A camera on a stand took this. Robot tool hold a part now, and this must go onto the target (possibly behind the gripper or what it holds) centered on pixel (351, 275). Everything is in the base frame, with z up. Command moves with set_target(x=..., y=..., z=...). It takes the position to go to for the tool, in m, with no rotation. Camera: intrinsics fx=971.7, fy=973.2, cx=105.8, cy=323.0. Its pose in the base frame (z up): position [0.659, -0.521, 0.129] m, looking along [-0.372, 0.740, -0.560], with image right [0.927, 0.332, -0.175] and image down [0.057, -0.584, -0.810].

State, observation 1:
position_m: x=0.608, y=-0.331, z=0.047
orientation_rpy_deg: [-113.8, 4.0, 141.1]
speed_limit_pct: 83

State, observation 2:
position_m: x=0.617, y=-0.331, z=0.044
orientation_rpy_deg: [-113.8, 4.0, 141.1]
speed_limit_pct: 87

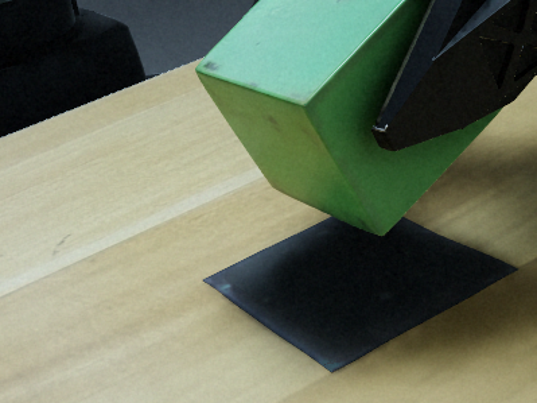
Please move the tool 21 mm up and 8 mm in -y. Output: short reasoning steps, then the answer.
Now at x=0.617, y=-0.331, z=0.044
Move by x=0.000, y=-0.008, z=0.021
x: 0.617 + 0.000 = 0.617
y: -0.331 - 0.008 = -0.339
z: 0.044 + 0.021 = 0.065
=> set_target(x=0.617, y=-0.339, z=0.065)
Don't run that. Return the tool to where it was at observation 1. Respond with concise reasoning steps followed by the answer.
Now at x=0.617, y=-0.331, z=0.044
Move by x=-0.009, y=0.000, z=0.003
x: 0.617 - 0.009 = 0.608
y: -0.331 + 0.000 = -0.331
z: 0.044 + 0.003 = 0.047
=> set_target(x=0.608, y=-0.331, z=0.047)
